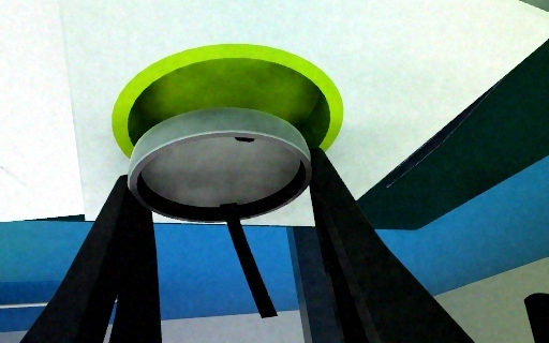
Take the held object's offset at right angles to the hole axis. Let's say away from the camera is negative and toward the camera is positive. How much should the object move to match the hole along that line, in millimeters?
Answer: +4.7 mm
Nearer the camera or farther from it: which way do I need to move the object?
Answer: Nearer the camera.
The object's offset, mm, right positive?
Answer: -3.5 mm
